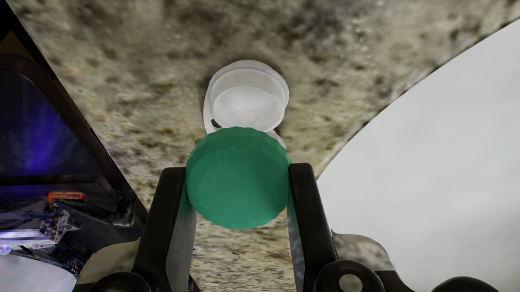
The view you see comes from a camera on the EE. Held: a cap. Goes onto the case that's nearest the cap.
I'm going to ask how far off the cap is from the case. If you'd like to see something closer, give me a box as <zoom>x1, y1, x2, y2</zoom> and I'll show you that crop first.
<zoom>110, 30, 350, 270</zoom>
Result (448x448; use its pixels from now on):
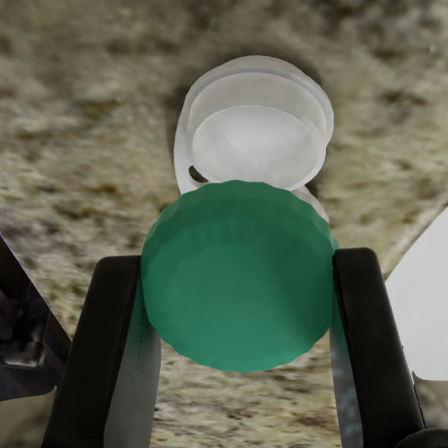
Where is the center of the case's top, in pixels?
[255, 151]
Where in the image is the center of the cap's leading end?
[242, 266]
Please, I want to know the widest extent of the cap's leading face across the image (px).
199
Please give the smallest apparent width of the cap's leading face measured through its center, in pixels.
164
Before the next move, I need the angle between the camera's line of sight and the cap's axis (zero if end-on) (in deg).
35
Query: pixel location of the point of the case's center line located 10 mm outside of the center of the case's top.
[251, 192]
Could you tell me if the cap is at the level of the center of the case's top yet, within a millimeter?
no
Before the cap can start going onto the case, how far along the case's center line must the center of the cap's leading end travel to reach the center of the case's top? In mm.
29.1 mm
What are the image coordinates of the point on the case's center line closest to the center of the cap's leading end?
[242, 280]
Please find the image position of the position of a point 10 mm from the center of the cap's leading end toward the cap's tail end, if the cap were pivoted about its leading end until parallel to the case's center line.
[237, 321]
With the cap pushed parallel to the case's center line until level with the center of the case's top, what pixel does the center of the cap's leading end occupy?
[255, 137]
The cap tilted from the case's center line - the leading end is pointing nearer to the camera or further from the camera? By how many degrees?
22 degrees further
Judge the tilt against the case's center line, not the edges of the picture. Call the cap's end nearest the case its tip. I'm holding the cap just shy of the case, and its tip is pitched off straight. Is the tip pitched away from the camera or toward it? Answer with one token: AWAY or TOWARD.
AWAY
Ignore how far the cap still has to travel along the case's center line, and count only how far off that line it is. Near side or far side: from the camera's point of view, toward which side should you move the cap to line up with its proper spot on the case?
Far side
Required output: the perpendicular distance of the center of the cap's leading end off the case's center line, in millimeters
4.1
